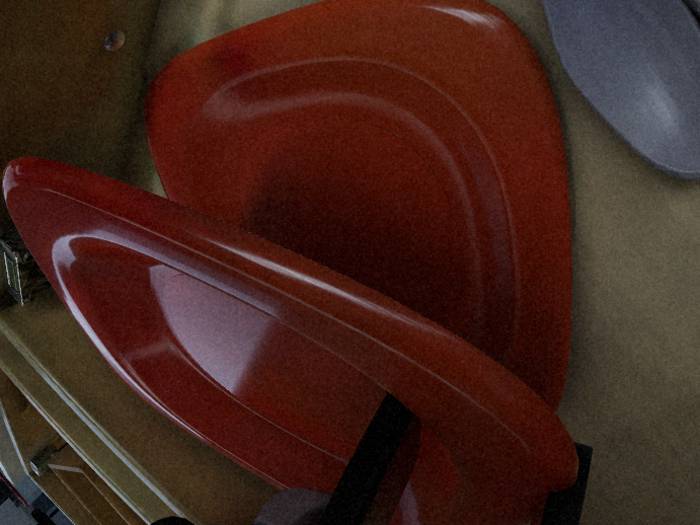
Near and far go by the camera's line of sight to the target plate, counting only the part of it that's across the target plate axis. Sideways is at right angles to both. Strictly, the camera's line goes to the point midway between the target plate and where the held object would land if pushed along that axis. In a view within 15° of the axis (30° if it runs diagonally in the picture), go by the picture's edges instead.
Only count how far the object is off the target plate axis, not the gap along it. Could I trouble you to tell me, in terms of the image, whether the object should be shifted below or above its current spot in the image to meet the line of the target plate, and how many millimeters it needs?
Above, 16.9 mm
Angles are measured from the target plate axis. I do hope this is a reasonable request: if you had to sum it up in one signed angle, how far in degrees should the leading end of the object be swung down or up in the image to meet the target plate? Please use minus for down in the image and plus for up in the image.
-10.5°
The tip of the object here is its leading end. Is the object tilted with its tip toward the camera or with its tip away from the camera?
It's tilted 10.7° with its tip toward the camera.
